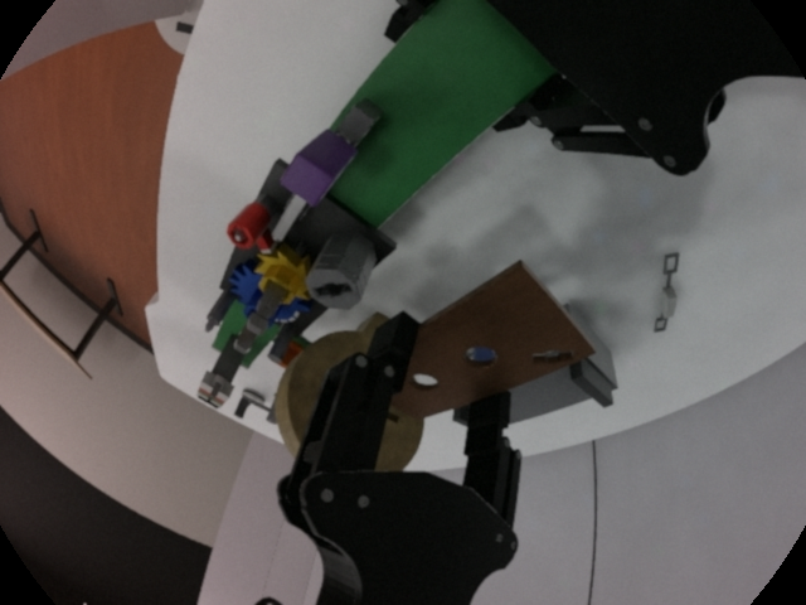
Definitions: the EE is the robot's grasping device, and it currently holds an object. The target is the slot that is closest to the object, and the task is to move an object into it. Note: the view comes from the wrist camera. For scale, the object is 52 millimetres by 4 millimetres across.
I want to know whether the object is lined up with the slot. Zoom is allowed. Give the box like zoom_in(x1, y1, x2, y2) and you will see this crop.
zoom_in(170, 120, 650, 600)
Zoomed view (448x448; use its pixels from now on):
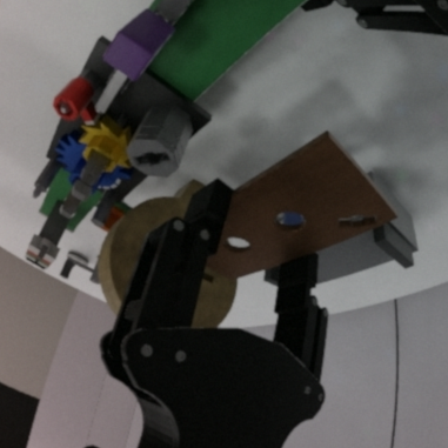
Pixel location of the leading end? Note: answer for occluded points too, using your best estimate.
[198, 259]
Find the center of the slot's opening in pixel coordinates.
[181, 265]
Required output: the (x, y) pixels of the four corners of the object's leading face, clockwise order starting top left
[161, 233], [232, 275], [231, 280], [159, 239]
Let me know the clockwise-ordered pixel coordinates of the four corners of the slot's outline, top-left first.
[148, 244], [214, 276], [212, 283], [146, 252]
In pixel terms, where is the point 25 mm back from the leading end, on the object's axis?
[226, 247]
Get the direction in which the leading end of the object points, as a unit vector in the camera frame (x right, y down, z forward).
[-0.62, 0.45, 0.64]
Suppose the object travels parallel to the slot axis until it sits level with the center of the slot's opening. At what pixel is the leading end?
[172, 268]
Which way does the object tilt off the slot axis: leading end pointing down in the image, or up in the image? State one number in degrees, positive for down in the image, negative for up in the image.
1
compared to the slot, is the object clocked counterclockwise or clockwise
clockwise
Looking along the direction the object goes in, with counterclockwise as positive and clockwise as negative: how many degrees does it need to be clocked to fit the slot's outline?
4°
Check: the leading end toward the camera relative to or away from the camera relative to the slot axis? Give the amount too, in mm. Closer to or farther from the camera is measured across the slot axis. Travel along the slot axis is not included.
7.6 mm toward
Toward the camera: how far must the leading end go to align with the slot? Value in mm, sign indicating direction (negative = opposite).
-7.6
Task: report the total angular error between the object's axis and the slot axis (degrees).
2
